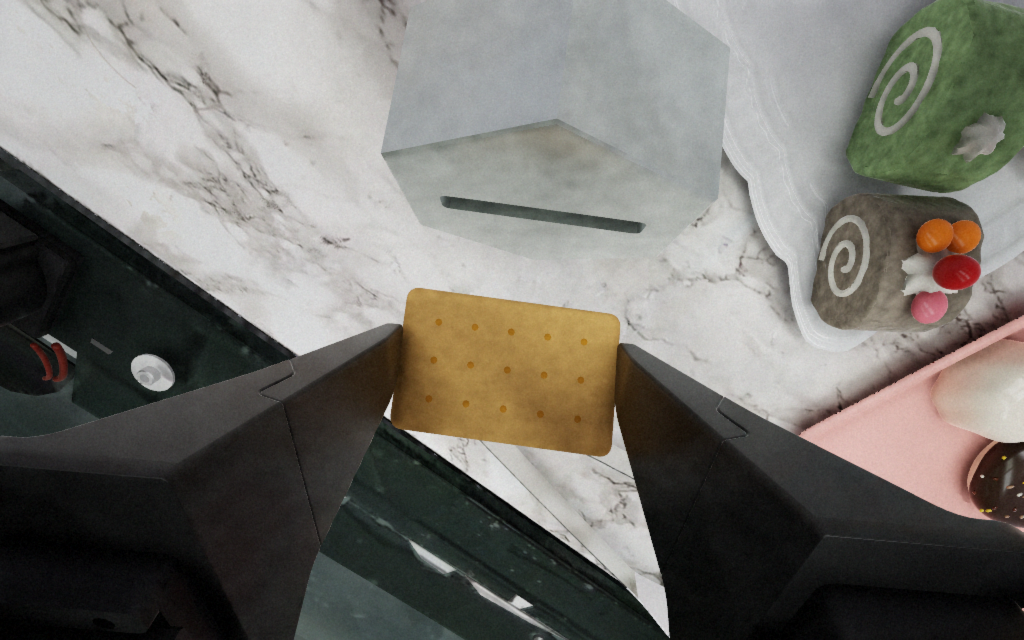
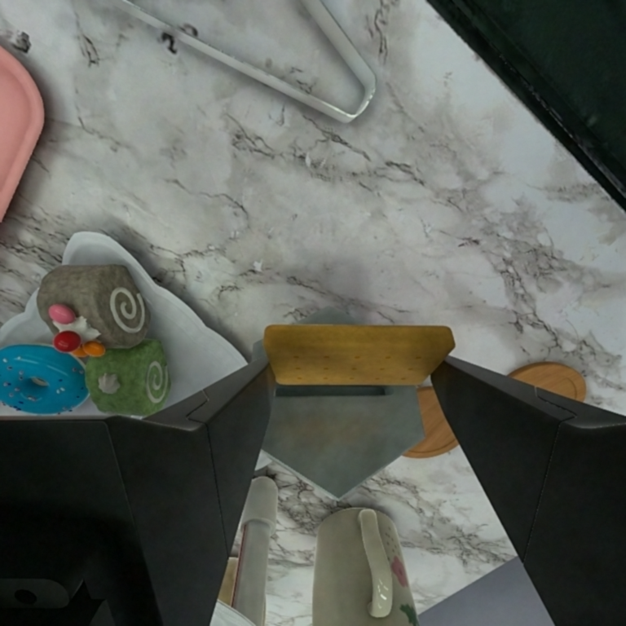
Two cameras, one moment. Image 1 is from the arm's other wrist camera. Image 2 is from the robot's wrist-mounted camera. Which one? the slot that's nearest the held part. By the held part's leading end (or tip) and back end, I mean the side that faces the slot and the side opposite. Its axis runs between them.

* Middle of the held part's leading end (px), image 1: (514, 301)
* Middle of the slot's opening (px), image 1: (541, 215)
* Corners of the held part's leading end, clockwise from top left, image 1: (409, 285), (620, 313), (614, 317), (414, 290)
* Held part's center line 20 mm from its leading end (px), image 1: (504, 375)
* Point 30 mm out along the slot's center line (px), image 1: (527, 316)
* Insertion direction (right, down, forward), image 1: [0.14, -0.98, 0.15]
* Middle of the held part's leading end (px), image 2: (348, 376)
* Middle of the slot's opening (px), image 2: (332, 386)
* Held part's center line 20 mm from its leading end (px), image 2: (355, 356)
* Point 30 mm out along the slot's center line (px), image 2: (338, 364)
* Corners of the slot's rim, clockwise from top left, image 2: (272, 378), (392, 377), (394, 395), (271, 396)
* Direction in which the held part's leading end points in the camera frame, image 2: [-0.01, 0.53, 0.85]
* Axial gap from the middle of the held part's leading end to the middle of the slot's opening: 27 mm
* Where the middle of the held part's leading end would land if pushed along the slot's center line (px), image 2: (341, 395)
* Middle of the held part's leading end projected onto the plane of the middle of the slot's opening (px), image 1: (528, 207)

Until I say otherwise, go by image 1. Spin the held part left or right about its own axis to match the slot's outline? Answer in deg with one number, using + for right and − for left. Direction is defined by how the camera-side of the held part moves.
-1.0

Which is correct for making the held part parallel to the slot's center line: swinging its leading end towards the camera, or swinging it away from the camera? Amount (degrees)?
1.3° away

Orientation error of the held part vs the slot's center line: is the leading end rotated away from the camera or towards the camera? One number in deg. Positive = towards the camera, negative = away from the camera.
1.3

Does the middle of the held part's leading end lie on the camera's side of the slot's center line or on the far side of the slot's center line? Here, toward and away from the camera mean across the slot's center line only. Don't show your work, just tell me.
Camera's side

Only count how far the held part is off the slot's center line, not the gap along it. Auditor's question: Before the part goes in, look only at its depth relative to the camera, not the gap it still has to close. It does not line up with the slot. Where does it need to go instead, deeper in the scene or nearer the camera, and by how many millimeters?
Deeper in the scene, 4 mm

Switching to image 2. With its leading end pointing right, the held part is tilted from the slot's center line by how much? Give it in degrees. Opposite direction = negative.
0.9
